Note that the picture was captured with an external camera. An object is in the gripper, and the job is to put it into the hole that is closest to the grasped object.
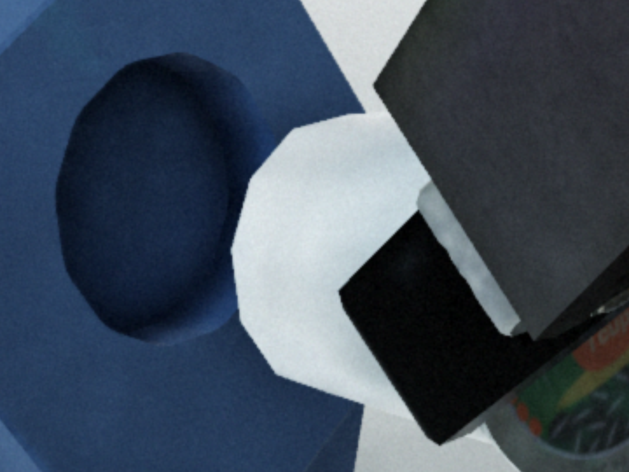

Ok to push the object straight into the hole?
Not yet. Shift the object 5.2 mm toward the top of the picture and 15.7 mm toward the viewer. Then slide it straight in.

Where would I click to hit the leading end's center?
(329, 252)

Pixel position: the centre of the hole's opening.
(174, 199)

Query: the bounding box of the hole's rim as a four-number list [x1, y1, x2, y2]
[55, 52, 282, 346]

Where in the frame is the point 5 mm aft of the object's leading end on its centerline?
(356, 255)

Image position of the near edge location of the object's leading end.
(228, 243)

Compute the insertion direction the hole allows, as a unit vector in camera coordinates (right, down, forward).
[-0.68, -0.04, 0.73]

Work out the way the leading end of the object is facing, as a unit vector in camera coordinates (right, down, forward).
[-0.69, -0.03, 0.72]

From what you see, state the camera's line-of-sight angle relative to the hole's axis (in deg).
40

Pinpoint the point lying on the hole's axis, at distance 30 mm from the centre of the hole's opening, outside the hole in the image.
(328, 212)

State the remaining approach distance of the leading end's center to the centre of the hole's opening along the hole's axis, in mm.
15.0 mm

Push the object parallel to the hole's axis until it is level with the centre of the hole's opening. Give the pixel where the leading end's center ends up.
(256, 244)

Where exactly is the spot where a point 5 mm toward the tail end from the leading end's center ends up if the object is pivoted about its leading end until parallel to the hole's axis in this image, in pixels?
(356, 255)

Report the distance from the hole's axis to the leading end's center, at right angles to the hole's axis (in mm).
16.5
